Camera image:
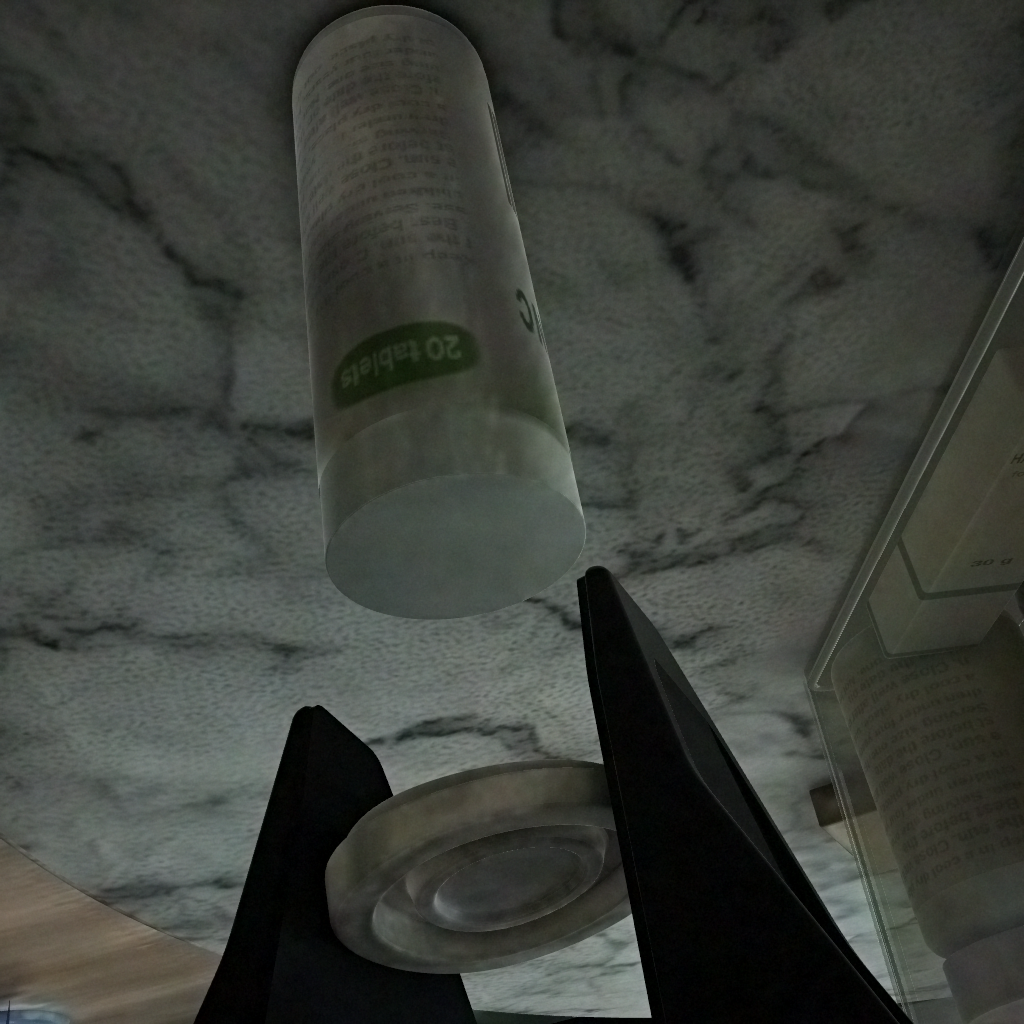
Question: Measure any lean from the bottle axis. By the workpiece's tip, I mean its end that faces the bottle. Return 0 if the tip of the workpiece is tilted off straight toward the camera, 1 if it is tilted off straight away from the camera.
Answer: 1

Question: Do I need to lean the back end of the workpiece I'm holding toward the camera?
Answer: No.

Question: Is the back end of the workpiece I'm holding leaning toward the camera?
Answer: Yes.

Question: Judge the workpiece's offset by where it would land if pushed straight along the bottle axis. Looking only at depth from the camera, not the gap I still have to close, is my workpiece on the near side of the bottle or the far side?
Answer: It's on the far side.

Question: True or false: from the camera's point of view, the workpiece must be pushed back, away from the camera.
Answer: False
